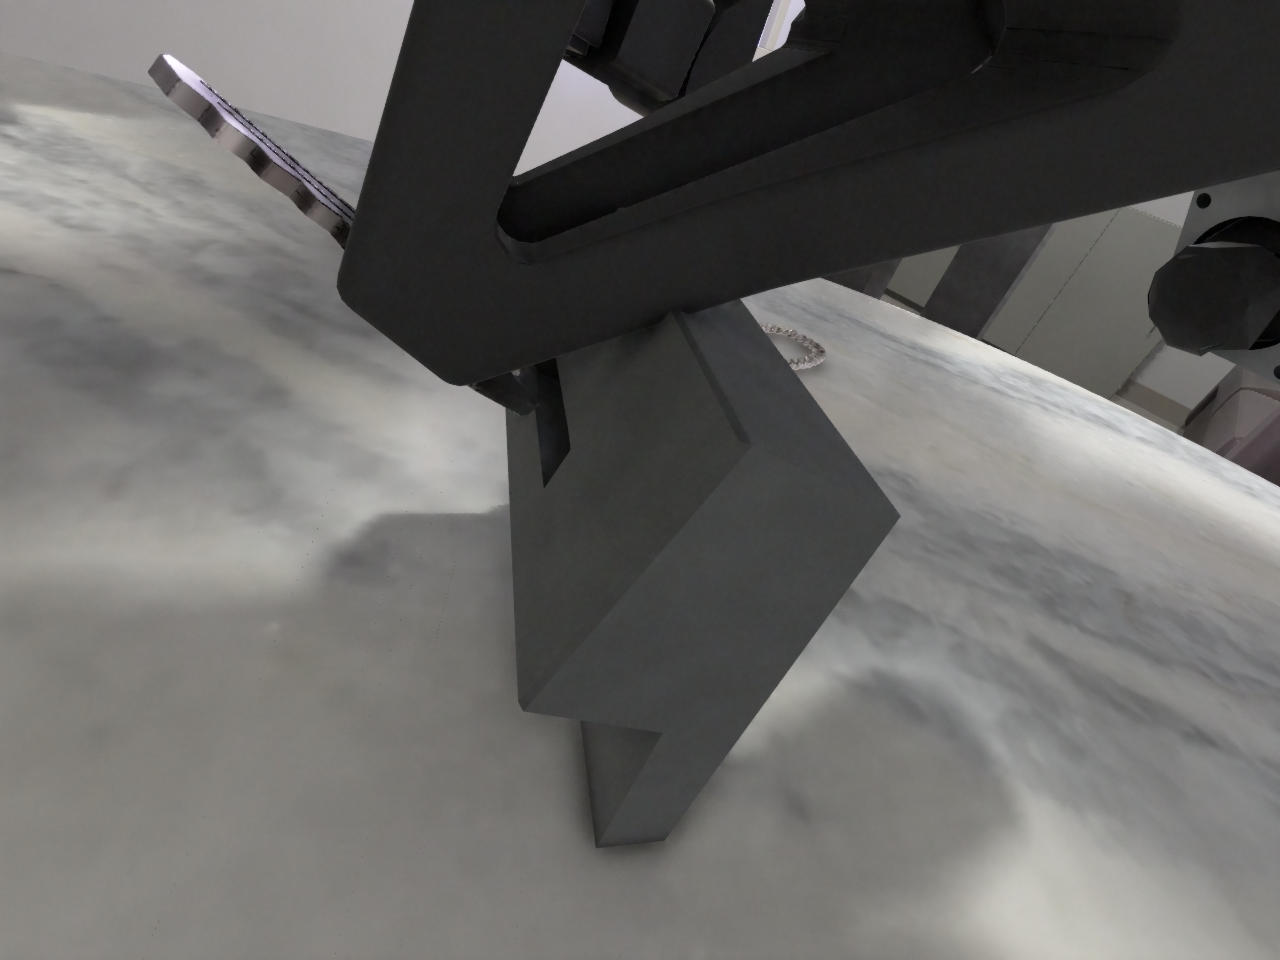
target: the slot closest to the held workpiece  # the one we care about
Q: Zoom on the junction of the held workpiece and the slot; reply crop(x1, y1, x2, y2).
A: crop(60, 0, 800, 740)
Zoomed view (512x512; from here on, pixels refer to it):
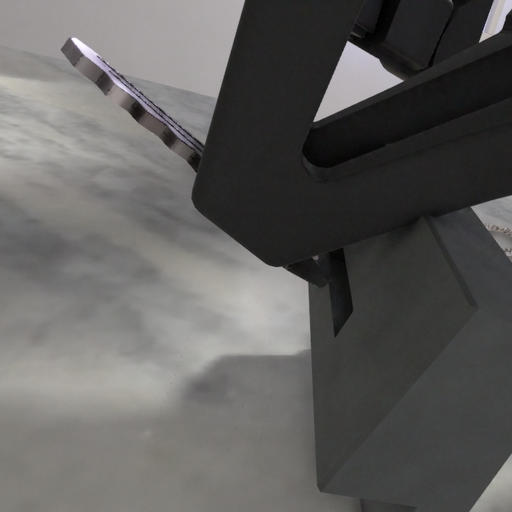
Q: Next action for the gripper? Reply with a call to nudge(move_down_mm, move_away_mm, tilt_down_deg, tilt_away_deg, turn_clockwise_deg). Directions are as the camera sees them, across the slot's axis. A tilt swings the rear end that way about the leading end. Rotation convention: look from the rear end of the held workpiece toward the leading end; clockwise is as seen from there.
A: nudge(1.4, -2.8, 16, 7, 2)
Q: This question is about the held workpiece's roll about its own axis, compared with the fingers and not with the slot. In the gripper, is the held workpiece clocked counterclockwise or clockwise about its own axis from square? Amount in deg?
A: 2° clockwise
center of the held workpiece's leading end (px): [327, 265]
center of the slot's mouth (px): [337, 278]
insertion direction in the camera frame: [0.82, 0.32, 0.48]
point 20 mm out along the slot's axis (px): [228, 231]
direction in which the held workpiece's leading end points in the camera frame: [0.62, 0.53, 0.58]
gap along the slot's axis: 1.8 mm
